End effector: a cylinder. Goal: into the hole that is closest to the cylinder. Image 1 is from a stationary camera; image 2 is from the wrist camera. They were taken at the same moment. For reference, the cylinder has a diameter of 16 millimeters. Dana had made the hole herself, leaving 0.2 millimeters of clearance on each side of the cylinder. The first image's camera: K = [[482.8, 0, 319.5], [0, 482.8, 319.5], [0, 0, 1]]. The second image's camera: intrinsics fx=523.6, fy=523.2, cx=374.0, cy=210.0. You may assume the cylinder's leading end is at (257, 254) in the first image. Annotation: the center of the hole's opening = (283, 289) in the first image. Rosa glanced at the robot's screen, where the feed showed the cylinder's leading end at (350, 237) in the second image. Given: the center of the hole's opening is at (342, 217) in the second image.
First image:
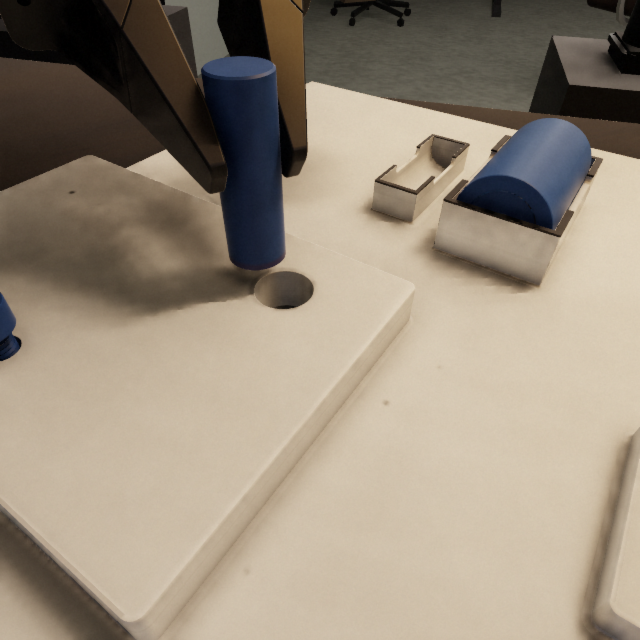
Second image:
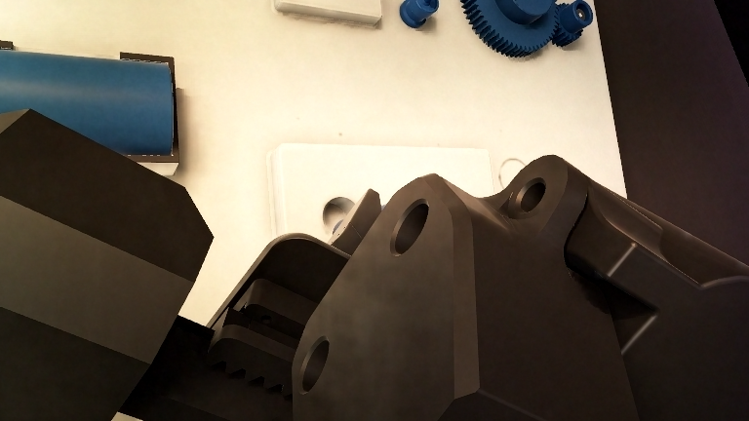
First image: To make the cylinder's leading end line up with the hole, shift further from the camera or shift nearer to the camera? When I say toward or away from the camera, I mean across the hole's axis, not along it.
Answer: nearer

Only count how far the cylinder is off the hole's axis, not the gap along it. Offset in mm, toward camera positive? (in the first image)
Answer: -6.6 mm

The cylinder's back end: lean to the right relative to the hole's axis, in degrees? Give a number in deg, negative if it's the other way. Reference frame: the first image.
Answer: -1

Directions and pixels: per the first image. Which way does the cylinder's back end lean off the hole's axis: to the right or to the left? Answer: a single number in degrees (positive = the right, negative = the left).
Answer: -1

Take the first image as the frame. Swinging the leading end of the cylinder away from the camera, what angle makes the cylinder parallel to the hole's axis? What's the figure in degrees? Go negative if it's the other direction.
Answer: 1
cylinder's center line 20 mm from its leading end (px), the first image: (251, 190)
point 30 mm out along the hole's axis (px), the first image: (279, 194)
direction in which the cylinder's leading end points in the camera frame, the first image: [0.00, 0.73, 0.68]
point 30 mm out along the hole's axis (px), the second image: (374, 204)
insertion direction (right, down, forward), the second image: [-0.44, 0.17, 0.88]
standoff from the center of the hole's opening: 7.8 mm
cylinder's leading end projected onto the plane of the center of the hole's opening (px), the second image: (342, 240)
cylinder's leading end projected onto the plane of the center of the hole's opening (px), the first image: (259, 276)

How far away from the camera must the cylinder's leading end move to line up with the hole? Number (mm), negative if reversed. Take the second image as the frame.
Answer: 3.1

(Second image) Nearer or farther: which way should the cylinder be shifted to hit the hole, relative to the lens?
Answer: Farther
